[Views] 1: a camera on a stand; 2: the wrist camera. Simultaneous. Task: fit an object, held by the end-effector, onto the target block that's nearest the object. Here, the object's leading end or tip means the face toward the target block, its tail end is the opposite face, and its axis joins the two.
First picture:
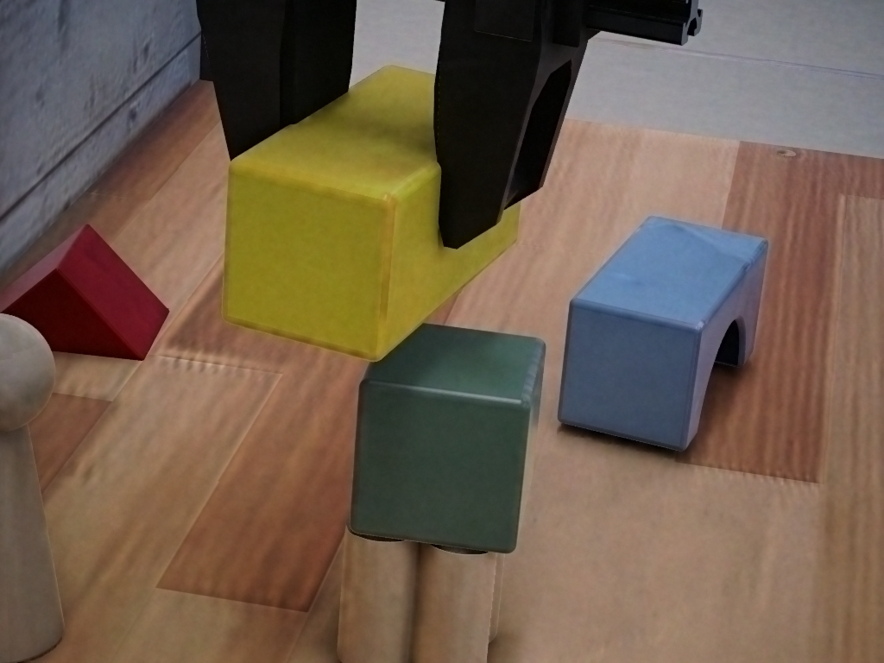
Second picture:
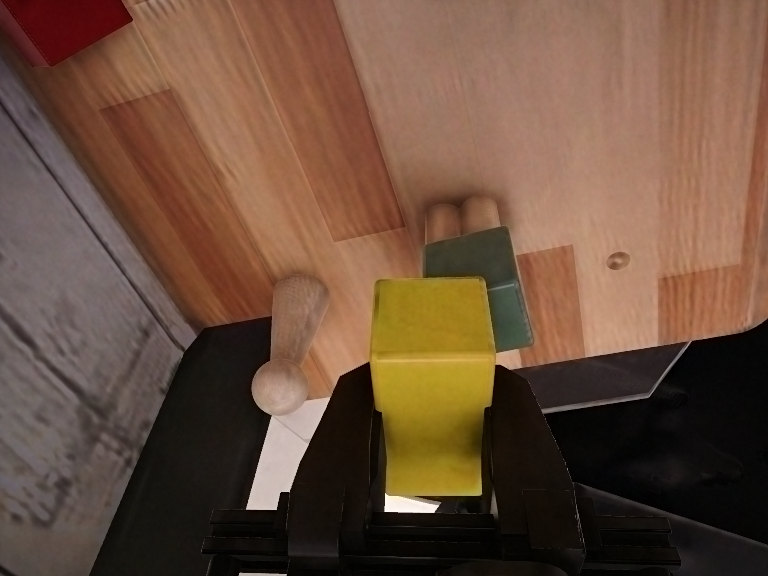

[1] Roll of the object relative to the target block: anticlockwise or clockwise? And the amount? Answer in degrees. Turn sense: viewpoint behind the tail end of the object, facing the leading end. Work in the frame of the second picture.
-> 15° clockwise
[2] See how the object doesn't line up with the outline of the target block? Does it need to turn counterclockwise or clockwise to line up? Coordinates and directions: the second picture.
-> counterclockwise
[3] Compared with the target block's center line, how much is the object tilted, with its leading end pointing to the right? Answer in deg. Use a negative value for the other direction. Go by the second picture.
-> -1
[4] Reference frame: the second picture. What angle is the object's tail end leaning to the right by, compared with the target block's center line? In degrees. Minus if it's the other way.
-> +1
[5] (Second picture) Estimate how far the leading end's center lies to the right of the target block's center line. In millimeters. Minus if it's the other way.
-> -15
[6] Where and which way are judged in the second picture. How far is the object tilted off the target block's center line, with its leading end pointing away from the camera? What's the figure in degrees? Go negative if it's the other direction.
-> -1
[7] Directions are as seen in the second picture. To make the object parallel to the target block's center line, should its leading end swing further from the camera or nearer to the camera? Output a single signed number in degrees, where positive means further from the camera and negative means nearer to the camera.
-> +1
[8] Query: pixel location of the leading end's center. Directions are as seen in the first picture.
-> (376, 282)
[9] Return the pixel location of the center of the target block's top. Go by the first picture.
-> (455, 357)
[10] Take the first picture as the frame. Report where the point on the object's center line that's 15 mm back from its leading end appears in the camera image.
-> (382, 200)
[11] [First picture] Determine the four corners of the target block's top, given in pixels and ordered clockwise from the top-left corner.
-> (385, 314), (549, 335), (530, 403), (356, 380)
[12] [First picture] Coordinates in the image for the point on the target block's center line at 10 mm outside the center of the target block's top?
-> (460, 303)
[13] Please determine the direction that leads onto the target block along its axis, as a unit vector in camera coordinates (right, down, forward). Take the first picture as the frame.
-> [-0.08, 0.91, 0.40]
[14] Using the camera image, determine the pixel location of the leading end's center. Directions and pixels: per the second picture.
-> (430, 354)
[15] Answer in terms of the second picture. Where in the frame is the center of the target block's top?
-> (480, 325)
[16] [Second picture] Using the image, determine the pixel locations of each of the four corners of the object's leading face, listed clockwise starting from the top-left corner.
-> (374, 276), (484, 273), (475, 416), (387, 417)
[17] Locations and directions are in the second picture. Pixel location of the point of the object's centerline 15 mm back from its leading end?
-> (431, 394)
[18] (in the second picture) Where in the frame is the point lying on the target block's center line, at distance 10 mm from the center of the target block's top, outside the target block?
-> (482, 349)
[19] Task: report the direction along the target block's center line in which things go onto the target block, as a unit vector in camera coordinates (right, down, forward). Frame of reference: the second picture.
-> [0.05, -0.65, 0.76]
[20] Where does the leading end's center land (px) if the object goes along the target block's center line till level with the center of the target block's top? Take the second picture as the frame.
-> (429, 328)
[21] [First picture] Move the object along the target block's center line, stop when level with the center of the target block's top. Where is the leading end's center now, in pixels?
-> (372, 339)
